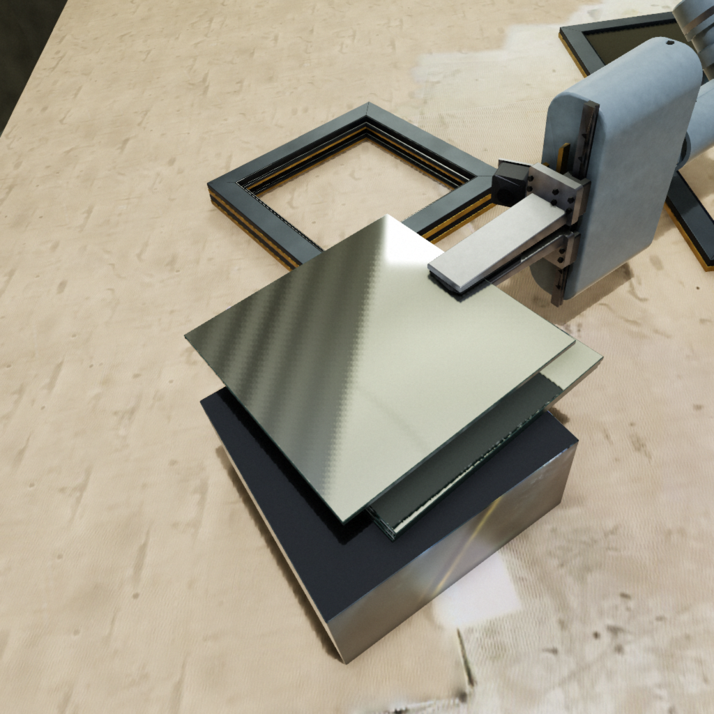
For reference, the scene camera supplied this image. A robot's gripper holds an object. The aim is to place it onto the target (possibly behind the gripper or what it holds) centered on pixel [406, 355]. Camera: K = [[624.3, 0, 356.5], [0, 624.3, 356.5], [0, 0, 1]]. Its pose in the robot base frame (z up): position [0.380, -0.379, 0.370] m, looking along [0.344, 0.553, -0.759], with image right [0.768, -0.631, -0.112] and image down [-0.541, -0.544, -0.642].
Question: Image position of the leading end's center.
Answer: (369, 340)
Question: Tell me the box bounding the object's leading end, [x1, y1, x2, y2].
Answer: [184, 216, 575, 525]
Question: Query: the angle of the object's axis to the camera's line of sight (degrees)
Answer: 42
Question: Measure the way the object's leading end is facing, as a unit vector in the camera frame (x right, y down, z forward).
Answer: [0.12, 0.64, 0.76]
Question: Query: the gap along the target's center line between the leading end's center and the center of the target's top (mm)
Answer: 20.5
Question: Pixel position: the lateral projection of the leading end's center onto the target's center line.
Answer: (405, 333)
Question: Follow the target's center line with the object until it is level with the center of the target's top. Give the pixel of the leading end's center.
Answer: (373, 363)
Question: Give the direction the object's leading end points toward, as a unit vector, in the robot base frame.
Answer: [0.01, 0.00, -1.00]
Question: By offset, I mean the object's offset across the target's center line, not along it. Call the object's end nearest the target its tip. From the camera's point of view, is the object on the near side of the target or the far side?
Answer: The near side.
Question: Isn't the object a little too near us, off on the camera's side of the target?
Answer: Yes
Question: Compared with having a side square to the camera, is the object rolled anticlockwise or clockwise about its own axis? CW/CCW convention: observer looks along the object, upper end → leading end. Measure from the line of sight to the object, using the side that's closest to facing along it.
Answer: anticlockwise
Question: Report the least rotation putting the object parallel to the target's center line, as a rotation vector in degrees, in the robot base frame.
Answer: [0, 0, 0]
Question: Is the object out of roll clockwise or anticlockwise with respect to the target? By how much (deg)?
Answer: 1° clockwise
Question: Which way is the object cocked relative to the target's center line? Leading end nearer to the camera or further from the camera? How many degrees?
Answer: 0°
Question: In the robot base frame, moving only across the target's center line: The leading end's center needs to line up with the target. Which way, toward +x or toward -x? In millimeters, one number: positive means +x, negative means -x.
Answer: 18.2
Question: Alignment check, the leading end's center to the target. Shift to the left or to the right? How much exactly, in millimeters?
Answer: 20.5 mm right
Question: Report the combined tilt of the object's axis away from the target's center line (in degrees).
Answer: 0
